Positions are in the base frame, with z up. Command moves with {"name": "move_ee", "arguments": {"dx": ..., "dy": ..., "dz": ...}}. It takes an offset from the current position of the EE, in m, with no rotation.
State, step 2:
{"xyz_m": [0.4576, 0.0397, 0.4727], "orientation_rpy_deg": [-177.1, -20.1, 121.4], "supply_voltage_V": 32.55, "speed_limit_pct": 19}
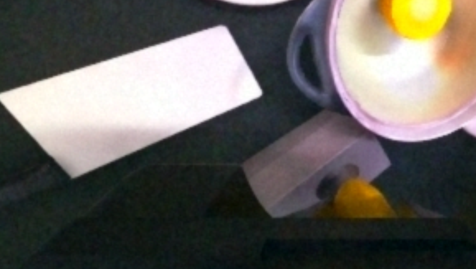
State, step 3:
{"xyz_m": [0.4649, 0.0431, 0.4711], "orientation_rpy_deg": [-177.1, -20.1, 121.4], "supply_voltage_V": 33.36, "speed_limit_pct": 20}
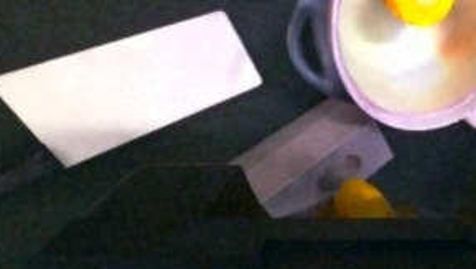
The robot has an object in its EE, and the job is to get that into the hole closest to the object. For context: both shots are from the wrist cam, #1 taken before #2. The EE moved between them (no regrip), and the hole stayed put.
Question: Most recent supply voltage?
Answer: 33.36 V
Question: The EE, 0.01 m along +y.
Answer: {"name": "move_ee", "arguments": {"dx": 0.0000, "dy": 0.0100, "dz": 0.0000}}
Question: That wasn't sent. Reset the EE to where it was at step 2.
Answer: {"name": "move_ee", "arguments": {"dx": -0.0073, "dy": -0.0034, "dz": 0.0016}}
